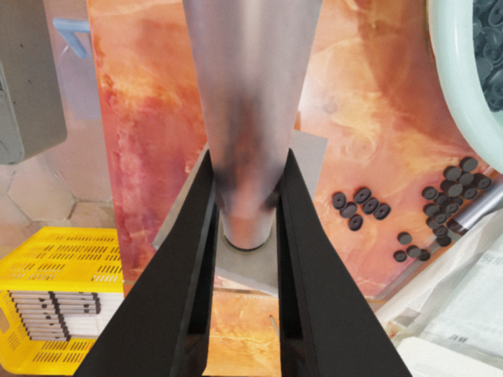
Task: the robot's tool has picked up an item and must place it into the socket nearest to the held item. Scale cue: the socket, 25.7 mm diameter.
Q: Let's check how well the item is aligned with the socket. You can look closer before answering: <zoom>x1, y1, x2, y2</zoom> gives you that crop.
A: <zoom>100, 70, 370, 340</zoom>
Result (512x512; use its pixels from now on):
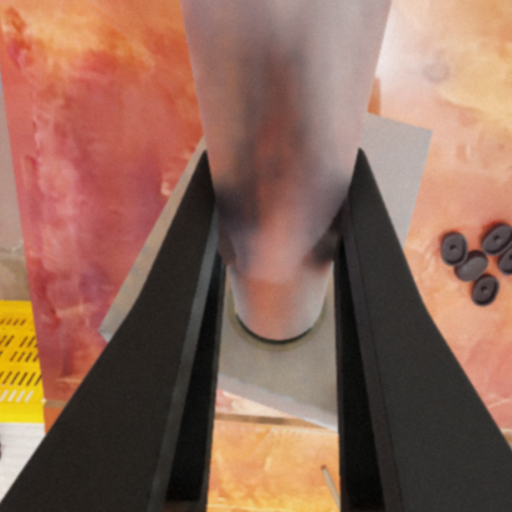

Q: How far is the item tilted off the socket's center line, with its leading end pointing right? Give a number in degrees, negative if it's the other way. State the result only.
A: 1

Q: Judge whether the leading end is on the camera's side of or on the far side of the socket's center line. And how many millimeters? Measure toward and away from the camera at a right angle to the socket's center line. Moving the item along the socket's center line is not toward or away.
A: camera's side, 8 mm

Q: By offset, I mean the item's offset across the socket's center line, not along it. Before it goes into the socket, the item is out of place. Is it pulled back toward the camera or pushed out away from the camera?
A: Pulled back

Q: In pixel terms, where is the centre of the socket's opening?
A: (277, 302)

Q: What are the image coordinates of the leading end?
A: (278, 296)

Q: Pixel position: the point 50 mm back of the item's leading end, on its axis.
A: (281, 186)

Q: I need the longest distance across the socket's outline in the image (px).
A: 85 px

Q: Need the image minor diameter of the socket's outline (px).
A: 80 px

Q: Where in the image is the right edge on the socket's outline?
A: (319, 306)

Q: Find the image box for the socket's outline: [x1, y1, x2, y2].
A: [234, 264, 319, 344]

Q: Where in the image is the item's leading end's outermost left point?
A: (234, 293)

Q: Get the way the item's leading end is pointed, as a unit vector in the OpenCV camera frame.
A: [-0.02, 0.49, 0.87]

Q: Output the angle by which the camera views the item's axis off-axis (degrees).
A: 22°

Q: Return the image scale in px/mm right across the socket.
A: 3.3

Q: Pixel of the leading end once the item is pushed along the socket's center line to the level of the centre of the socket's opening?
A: (275, 327)

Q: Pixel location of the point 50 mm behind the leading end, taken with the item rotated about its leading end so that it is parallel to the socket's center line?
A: (288, 187)

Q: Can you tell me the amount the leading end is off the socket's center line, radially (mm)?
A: 8 mm
